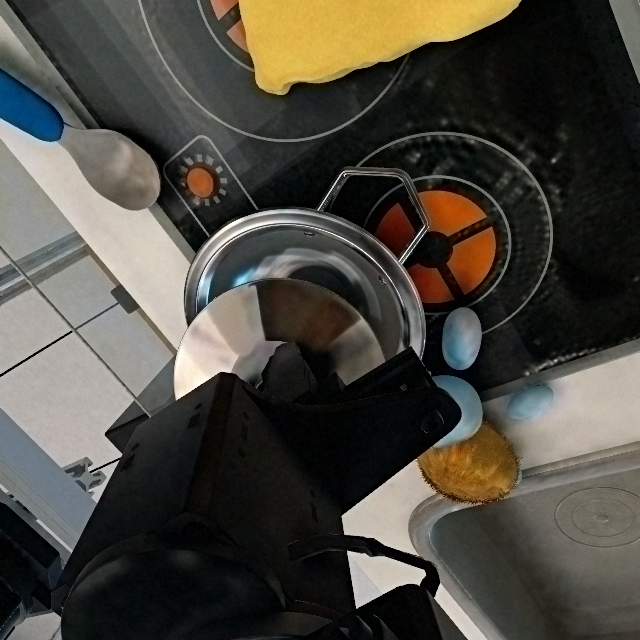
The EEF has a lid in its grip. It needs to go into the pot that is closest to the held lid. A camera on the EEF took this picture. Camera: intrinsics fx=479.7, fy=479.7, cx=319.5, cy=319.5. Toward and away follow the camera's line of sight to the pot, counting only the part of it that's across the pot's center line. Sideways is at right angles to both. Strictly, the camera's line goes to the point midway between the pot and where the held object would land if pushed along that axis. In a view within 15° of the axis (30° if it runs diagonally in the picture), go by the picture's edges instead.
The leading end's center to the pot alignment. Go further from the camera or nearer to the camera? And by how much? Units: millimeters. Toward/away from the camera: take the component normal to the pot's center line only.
10.5 mm nearer
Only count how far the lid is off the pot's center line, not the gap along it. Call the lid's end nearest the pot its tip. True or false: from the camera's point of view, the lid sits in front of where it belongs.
False
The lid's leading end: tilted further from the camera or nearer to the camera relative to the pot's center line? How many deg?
23° further
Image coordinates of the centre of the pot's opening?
[298, 329]
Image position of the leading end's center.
[280, 386]
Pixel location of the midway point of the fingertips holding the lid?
[275, 386]
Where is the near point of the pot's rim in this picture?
[344, 240]
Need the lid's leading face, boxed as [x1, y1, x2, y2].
[173, 277, 389, 488]
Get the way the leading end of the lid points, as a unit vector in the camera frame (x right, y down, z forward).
[0.06, -0.14, 0.99]
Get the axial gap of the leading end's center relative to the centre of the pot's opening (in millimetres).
24.4
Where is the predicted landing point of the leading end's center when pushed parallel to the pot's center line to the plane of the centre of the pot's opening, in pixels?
[297, 352]
